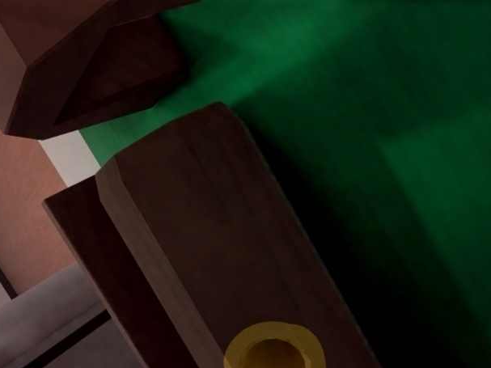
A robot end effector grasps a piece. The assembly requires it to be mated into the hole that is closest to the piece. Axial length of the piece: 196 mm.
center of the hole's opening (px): [160, 53]
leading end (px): [162, 137]
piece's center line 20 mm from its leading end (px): [226, 247]
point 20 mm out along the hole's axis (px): [234, 180]
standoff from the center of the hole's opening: 8.9 mm
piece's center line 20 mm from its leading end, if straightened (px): [227, 246]
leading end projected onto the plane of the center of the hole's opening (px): [133, 87]
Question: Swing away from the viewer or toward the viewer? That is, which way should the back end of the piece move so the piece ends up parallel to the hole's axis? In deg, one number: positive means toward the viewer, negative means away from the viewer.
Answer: -1
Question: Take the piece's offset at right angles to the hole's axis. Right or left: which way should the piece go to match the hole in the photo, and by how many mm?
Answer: Right, 5.8 mm
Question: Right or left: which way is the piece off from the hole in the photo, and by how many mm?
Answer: Left, 5.8 mm
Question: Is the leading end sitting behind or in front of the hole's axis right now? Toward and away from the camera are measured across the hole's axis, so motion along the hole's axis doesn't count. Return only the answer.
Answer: behind
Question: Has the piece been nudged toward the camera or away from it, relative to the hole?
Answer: Away from it
